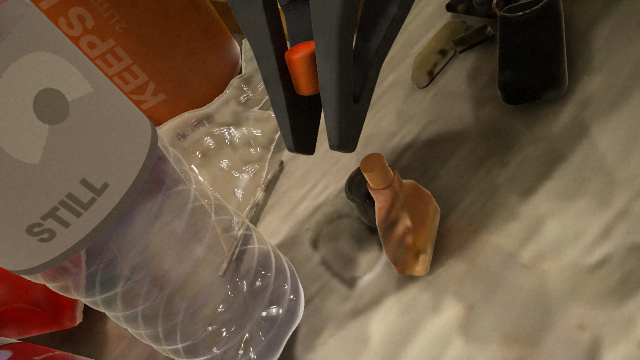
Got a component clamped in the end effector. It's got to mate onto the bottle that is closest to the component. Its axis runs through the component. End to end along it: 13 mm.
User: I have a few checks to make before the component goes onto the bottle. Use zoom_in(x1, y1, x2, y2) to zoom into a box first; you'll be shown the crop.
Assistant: zoom_in(240, 10, 460, 230)
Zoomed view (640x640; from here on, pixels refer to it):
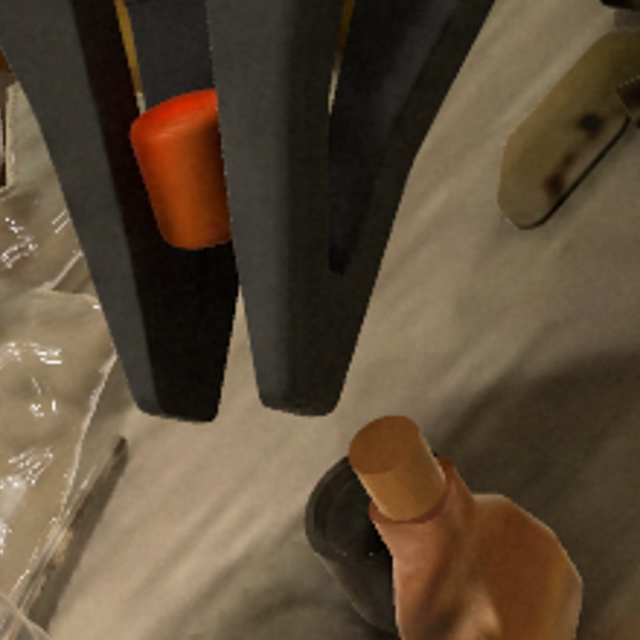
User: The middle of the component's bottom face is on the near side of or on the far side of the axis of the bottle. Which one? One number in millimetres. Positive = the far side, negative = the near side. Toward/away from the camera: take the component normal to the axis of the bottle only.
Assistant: +5.5
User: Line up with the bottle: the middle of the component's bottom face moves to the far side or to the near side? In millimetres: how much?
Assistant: 5.5 mm to the near side
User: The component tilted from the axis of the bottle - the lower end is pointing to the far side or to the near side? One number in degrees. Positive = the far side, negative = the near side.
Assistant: -12
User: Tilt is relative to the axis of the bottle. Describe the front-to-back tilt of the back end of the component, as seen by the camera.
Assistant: Leaning away from the camera
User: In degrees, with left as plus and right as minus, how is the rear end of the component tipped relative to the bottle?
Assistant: -13°
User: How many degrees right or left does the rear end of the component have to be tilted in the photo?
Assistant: 13° left.
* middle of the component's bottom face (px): x=219, y=225
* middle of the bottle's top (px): x=383, y=444
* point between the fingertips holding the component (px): x=236, y=414
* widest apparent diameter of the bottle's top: 76 px
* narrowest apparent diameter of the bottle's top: 52 px
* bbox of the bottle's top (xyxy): [347, 415, 418, 474]
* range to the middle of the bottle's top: 17.5 cm
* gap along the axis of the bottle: 35.4 mm
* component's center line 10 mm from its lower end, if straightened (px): x=176, y=155
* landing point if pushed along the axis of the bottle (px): x=347, y=430
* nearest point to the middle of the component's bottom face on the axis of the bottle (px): x=256, y=235
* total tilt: 18 degrees
